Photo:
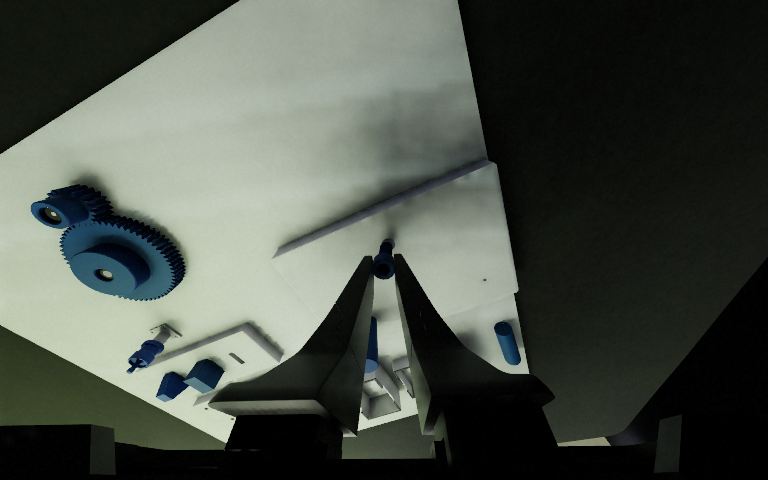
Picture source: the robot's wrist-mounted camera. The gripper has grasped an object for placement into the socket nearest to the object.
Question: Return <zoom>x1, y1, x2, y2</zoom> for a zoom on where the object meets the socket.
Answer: <zoom>330, 190, 430, 290</zoom>
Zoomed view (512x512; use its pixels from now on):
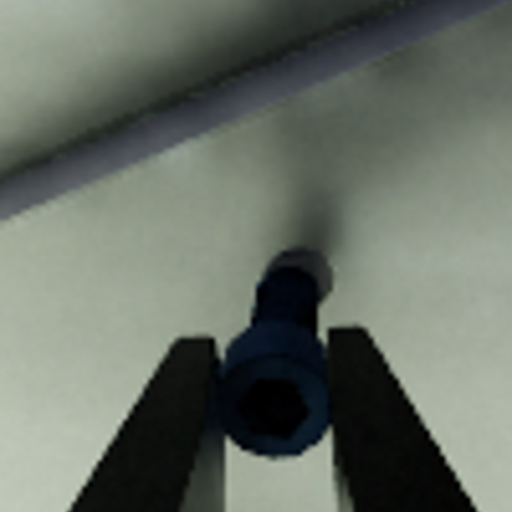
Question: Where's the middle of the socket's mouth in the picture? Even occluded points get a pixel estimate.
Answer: [299, 280]
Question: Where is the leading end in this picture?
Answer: [288, 293]
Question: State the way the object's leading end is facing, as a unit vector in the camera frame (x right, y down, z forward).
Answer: [0.06, -0.39, 0.92]
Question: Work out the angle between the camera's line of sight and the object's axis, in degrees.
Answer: 24.9
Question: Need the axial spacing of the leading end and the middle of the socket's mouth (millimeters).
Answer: 1.6
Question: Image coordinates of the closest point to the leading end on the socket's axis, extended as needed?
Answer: [300, 286]
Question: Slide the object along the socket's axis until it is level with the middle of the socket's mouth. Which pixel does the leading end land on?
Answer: [287, 287]
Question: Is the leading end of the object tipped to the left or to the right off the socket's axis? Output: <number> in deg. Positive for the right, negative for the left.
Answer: 6.3
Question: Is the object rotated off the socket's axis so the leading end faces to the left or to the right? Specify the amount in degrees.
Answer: 6.3° right
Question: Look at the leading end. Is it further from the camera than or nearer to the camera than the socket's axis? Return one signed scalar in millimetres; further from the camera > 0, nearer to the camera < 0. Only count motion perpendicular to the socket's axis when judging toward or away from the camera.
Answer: 0.8
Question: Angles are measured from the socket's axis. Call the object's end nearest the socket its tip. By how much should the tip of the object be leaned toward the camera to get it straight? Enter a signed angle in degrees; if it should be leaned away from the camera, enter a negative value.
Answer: 6.6°
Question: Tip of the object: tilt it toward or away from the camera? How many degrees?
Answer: Toward, 6.6°
